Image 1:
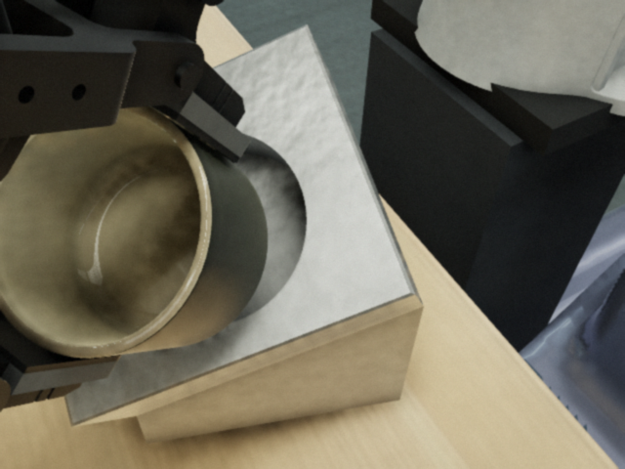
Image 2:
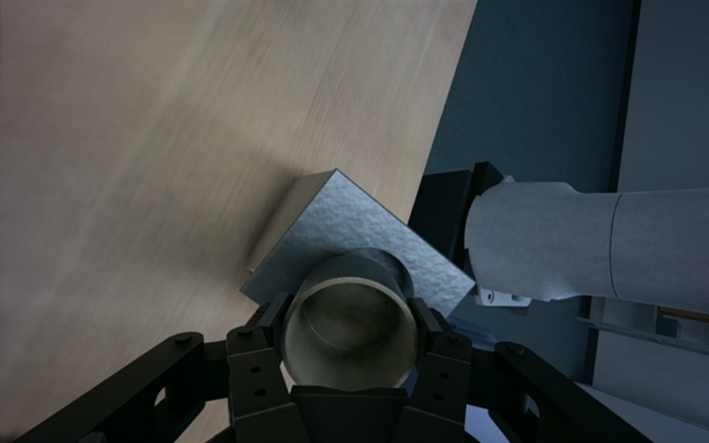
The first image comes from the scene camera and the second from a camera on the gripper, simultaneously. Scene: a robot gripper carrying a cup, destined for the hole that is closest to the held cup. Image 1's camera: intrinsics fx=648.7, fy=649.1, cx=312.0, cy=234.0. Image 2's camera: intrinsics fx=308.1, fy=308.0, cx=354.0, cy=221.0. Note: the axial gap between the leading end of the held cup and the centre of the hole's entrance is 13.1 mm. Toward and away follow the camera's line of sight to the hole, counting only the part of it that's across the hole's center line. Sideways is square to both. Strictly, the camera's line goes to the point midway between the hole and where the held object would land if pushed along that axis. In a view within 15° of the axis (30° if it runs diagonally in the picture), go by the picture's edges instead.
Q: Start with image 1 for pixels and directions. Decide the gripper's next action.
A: Swing the cup's rear end 4° up in the image, pivoting on its leading end. Shift the cup 9.0 mm up in the image and 1.4 mm closer to the camera. Then guide it straight in.
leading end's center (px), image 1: x=172, y=244
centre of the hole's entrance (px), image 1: x=209, y=225
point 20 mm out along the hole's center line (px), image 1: x=181, y=210
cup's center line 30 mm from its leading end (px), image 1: x=111, y=229
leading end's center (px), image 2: x=349, y=305
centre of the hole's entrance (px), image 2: x=364, y=296
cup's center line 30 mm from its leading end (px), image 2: x=349, y=333
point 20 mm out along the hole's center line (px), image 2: x=368, y=311
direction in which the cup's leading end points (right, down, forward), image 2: [-0.01, -0.14, 0.99]
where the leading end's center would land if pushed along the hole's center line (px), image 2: x=348, y=296
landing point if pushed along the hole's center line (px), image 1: x=192, y=252

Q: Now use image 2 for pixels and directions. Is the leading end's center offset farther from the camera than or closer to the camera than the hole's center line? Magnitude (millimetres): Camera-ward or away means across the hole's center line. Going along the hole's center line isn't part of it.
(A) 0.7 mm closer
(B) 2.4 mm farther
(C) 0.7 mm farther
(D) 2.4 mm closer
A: D

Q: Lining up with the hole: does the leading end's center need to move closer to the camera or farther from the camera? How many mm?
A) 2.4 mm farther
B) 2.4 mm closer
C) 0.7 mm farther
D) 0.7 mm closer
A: A
